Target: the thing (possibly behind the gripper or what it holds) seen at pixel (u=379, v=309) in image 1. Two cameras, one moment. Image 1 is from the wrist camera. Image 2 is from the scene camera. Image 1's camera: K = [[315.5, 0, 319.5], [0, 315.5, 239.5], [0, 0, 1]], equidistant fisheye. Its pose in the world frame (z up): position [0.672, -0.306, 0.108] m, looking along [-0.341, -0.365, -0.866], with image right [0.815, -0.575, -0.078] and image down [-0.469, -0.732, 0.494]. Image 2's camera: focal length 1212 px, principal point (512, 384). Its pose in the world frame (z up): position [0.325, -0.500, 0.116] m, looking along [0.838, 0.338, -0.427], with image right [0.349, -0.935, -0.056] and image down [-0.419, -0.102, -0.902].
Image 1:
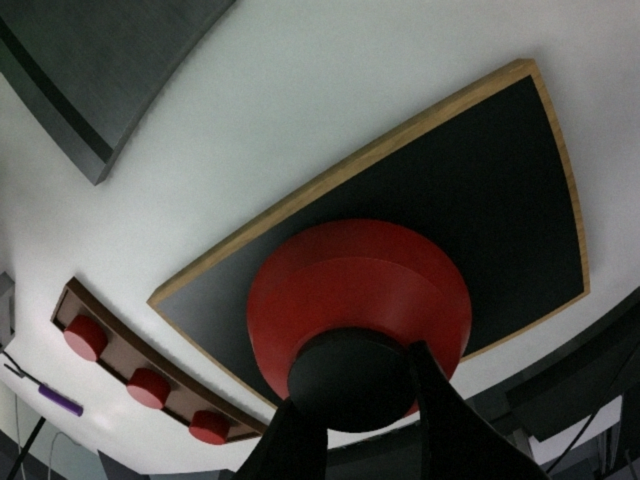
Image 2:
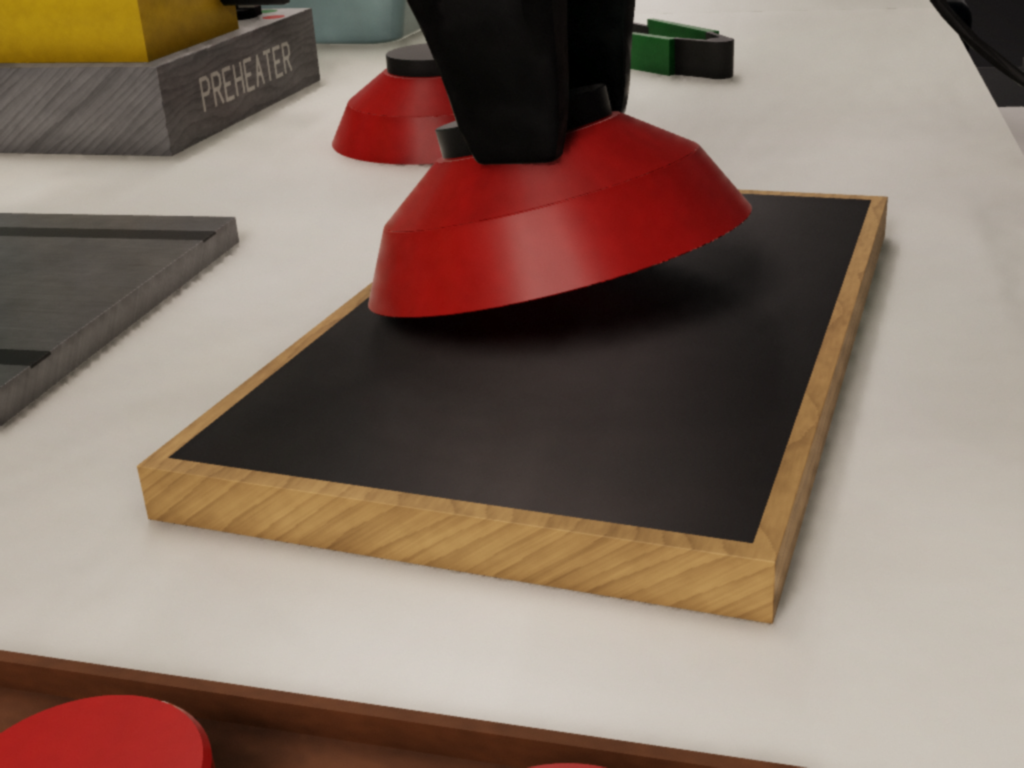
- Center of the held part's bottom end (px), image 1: (357, 333)
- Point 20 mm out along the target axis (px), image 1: (382, 339)
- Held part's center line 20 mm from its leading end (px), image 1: (355, 359)
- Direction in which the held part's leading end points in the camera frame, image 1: [0.15, -0.26, 0.95]
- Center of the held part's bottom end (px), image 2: (556, 252)
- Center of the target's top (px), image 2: (592, 302)
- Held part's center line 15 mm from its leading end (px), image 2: (543, 199)
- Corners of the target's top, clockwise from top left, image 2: (133, 466), (504, 177), (889, 196), (777, 563)
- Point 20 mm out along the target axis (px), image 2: (590, 234)
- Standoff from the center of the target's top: 1.72 cm
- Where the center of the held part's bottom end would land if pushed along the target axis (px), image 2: (559, 311)
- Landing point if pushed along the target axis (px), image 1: (357, 308)
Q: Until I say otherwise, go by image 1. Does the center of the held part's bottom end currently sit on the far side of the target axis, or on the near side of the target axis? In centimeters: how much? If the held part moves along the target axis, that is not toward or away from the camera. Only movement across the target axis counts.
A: 0.20 cm to the near side
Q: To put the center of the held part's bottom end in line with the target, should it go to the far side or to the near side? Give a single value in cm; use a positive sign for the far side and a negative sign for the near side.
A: +0.20
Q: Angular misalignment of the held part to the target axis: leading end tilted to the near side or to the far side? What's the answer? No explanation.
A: Far side
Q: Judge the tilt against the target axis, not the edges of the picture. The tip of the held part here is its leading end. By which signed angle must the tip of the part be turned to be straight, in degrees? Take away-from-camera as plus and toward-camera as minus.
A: -14.5°
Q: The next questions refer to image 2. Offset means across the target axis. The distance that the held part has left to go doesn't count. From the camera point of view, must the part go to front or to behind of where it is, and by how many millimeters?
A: To behind, 6.2 mm
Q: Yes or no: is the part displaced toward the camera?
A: Yes
